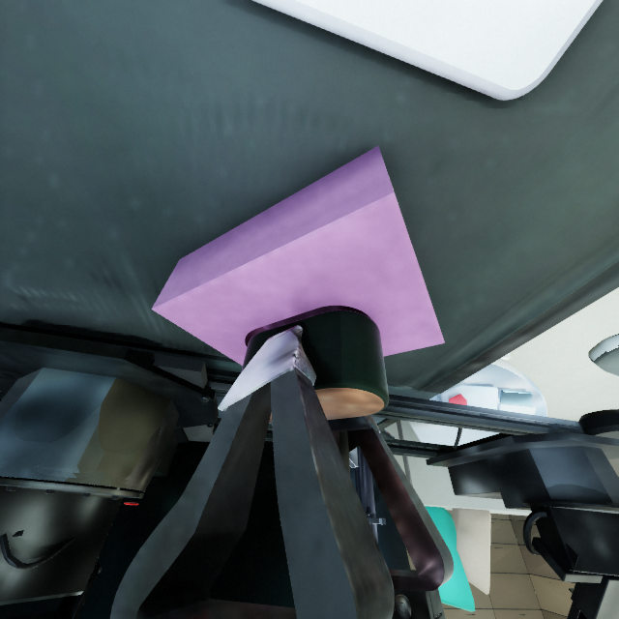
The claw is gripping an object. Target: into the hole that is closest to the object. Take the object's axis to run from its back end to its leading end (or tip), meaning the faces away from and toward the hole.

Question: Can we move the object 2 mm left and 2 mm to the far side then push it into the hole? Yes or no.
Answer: Yes. It's already straight, so go ahead.
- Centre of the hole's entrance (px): [306, 339]
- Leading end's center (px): [310, 340]
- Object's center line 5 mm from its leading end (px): [309, 349]
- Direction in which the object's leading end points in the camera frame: [0.06, -0.78, 0.63]
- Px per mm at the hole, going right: 2.0
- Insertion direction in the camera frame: [0.05, -0.77, 0.63]
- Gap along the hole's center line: 2 mm
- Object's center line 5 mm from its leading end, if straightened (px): [310, 349]
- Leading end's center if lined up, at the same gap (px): [306, 342]
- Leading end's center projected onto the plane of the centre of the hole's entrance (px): [310, 336]
